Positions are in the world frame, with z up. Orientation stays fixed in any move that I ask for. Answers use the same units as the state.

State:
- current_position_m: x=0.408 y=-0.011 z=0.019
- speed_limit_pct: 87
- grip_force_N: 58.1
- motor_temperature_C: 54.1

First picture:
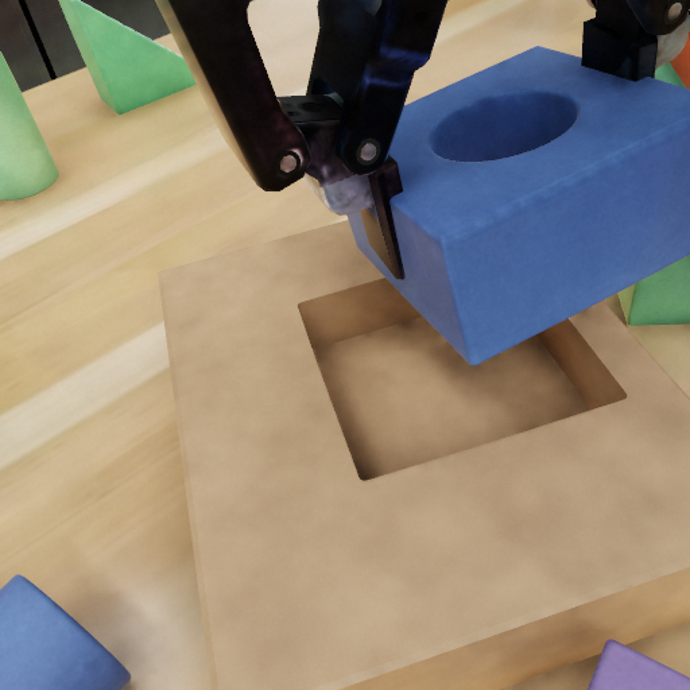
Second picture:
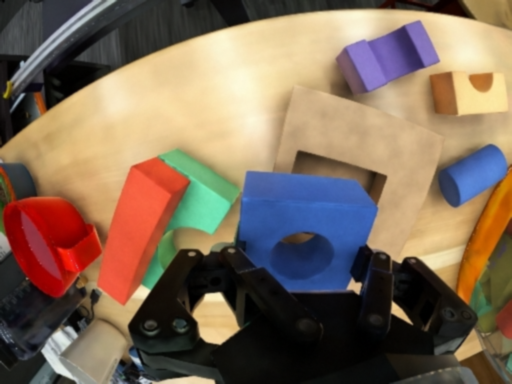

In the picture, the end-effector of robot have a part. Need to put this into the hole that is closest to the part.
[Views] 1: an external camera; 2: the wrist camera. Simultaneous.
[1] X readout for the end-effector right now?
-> 0.408
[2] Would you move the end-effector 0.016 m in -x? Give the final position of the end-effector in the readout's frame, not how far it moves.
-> x=0.392 y=-0.011 z=0.019
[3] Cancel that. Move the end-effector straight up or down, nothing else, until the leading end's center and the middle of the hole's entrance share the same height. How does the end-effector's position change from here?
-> x=0.000 y=0.000 z=-0.023
